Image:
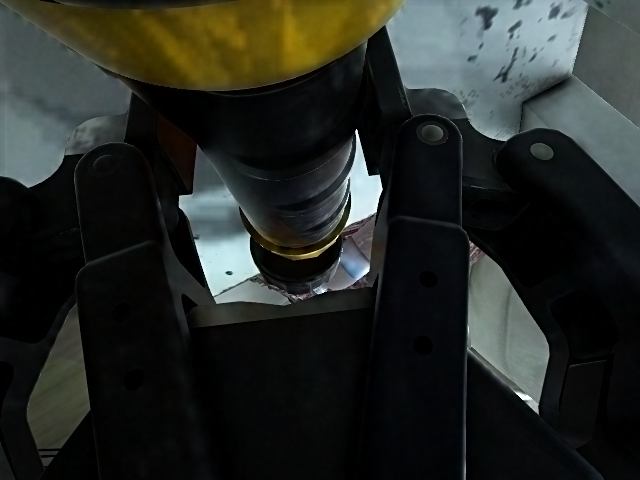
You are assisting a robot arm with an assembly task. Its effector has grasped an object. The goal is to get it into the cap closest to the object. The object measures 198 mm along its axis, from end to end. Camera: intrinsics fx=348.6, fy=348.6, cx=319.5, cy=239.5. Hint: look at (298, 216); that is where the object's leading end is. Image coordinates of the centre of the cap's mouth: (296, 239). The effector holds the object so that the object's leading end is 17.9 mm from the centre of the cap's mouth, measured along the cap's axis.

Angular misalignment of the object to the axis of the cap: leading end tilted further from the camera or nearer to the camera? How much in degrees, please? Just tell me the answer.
Further, 17.1°
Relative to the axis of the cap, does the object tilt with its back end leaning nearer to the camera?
Yes
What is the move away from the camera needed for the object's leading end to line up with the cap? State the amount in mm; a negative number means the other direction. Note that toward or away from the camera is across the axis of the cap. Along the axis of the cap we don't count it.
-3.0
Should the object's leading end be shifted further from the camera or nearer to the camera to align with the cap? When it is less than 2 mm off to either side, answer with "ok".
Nearer
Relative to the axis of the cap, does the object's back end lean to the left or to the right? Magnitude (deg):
Left, 2.8°
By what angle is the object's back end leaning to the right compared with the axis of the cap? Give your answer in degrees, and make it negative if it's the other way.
-2.8
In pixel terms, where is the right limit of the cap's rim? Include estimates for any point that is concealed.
(338, 235)
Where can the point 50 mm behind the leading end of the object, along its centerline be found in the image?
(289, 178)
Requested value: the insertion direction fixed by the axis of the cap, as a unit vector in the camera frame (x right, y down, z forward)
[-0.01, 0.50, 0.86]
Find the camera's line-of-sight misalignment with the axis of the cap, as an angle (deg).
30.5°
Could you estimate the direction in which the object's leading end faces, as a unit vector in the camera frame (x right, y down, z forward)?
[0.01, 0.22, 0.97]
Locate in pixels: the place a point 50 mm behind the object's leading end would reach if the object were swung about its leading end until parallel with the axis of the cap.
(292, 145)
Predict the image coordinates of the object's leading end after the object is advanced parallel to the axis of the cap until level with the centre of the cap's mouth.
(300, 234)
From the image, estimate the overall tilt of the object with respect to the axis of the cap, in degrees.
17.3°
